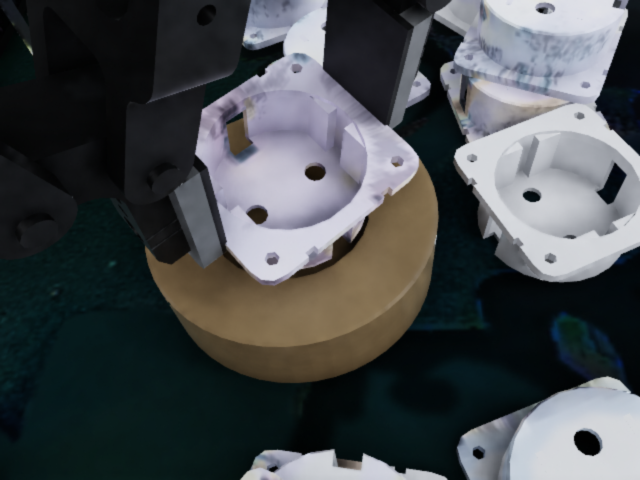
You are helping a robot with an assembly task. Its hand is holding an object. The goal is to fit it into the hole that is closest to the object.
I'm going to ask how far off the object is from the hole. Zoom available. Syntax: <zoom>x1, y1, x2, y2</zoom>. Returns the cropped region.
<zoom>140, 10, 470, 340</zoom>
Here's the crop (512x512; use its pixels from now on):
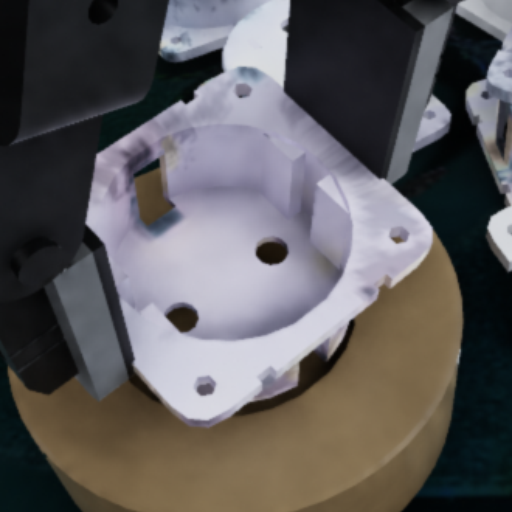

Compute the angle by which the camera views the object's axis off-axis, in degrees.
29 degrees

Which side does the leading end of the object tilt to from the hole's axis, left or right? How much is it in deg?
left, 5 degrees

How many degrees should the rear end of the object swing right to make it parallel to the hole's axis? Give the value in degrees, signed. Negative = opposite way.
-5

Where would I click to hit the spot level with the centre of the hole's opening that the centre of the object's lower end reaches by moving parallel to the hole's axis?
(232, 309)

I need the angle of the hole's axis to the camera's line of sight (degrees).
38 degrees

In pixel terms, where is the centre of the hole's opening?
(231, 308)

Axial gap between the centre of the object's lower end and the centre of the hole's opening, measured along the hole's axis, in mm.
5.8 mm

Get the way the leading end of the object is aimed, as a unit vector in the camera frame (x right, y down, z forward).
[-0.03, 0.42, 0.91]

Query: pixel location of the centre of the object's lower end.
(227, 288)

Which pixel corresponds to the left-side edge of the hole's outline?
(107, 335)

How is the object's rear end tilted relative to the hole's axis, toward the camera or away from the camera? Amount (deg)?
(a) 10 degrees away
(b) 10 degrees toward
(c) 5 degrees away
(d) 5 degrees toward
b

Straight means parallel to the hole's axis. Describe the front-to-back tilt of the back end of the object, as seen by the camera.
Leaning toward the camera

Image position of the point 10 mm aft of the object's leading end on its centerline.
(226, 256)
